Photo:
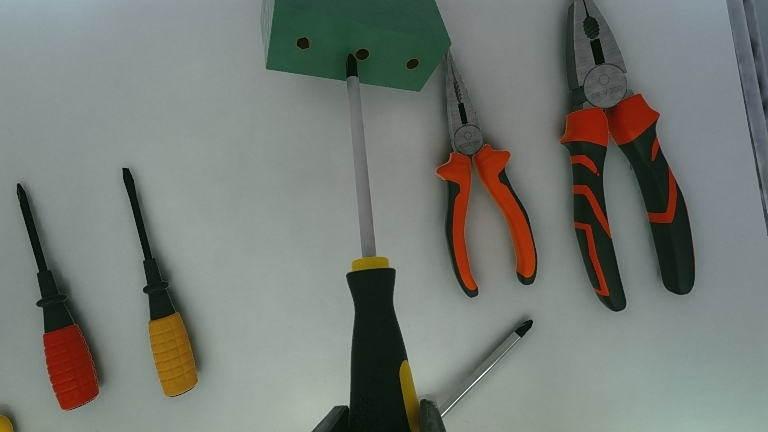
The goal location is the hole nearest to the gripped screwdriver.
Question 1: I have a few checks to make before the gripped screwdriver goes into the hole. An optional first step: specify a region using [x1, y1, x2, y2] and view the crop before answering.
[290, 20, 390, 120]
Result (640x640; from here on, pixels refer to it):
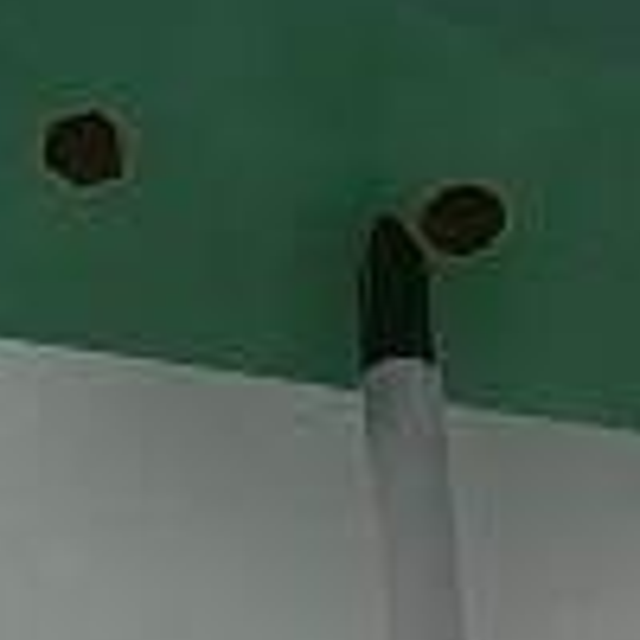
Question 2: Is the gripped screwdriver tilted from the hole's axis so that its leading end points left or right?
Right
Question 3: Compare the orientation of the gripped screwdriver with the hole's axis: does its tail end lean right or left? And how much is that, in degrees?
Left, 7°
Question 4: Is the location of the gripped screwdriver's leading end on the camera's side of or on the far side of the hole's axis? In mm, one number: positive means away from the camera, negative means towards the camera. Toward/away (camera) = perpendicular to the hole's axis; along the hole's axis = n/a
-2
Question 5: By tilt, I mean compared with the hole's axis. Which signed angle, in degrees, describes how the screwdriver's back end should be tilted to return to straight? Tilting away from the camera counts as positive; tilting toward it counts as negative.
-7°
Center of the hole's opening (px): (462, 221)
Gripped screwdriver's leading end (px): (385, 221)
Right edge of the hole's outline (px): (505, 209)
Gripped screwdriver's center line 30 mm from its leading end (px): (417, 564)
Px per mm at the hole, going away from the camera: 10.1
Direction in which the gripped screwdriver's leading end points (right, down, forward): [-0.10, -0.97, 0.23]
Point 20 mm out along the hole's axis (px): (513, 416)
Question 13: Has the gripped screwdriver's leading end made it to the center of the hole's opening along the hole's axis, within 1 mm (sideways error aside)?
Yes
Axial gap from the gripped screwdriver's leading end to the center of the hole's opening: 1 mm
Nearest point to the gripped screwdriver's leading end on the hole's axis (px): (464, 227)
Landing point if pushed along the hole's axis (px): (383, 215)
